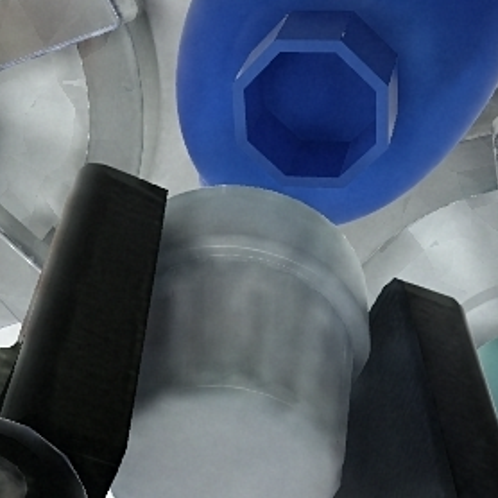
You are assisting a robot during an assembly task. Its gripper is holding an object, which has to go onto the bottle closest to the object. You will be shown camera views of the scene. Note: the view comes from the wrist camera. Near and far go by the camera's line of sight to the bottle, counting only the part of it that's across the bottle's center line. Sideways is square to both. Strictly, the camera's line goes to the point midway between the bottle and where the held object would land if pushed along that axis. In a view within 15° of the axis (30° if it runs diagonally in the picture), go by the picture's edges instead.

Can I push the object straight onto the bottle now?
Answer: Not yet. Tilt the object's tail end 12° to the left and 3° toward the viewer, pivoting on its leading end. Shift the object 4 mm toward the viewer. Then guide it straight on.
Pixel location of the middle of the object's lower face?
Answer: (234, 294)
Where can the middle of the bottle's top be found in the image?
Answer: (309, 115)
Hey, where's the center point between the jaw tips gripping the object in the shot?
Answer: (235, 317)
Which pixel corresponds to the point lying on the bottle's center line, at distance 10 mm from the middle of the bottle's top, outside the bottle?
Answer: (294, 149)
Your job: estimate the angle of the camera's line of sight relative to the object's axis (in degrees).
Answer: 37°
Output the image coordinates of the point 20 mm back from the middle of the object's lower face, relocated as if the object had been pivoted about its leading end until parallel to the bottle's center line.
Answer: (180, 418)
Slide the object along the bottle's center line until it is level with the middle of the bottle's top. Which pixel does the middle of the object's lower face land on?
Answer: (299, 146)
